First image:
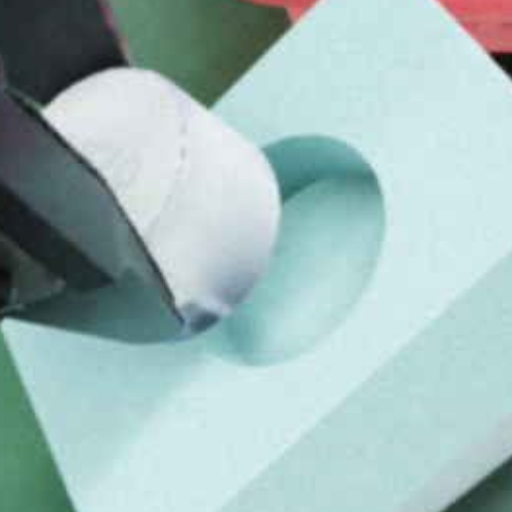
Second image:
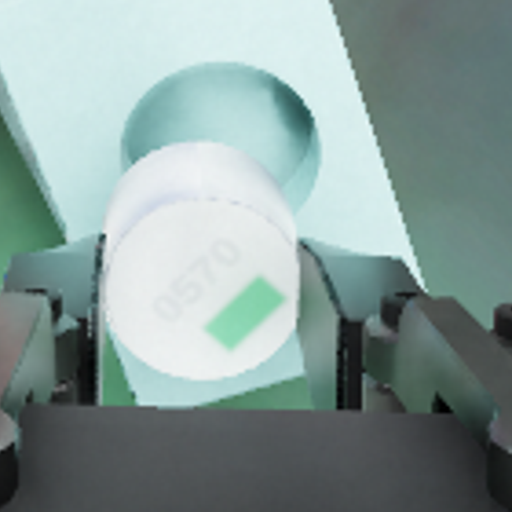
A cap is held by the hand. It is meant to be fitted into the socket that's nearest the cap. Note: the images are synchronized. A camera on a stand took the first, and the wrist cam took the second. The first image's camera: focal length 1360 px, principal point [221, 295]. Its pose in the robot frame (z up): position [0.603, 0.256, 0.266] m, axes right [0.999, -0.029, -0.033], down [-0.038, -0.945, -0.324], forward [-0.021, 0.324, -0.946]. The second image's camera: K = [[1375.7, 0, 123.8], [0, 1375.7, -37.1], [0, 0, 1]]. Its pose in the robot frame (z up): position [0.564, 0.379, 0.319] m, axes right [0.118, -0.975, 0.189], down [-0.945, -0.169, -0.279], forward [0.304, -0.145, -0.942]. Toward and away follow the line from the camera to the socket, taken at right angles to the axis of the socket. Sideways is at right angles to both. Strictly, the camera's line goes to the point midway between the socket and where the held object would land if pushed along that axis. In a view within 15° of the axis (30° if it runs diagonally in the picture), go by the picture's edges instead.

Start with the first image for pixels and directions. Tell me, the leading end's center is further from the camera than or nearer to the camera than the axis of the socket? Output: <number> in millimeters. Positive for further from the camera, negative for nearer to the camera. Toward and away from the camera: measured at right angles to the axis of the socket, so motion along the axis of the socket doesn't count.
9.6

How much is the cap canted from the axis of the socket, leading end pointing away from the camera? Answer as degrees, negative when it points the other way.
2
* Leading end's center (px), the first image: [183, 237]
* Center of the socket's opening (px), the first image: [276, 248]
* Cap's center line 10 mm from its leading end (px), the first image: [140, 208]
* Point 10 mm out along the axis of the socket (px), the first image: [233, 219]
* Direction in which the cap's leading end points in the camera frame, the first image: [0.56, 0.36, 0.75]
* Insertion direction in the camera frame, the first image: [0.60, 0.35, 0.72]
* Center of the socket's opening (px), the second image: [220, 155]
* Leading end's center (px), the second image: [197, 229]
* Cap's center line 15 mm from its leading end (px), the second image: [200, 270]
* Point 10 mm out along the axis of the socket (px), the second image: [222, 181]
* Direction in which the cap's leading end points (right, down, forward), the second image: [0.02, -0.25, 0.97]
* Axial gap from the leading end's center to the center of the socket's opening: 6.9 mm
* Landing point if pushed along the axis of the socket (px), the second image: [196, 210]
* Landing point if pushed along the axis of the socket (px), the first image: [213, 256]

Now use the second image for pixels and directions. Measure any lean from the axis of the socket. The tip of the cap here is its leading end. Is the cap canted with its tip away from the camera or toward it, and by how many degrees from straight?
Tip away from the camera, 3°

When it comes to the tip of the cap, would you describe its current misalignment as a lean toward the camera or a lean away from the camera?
Away
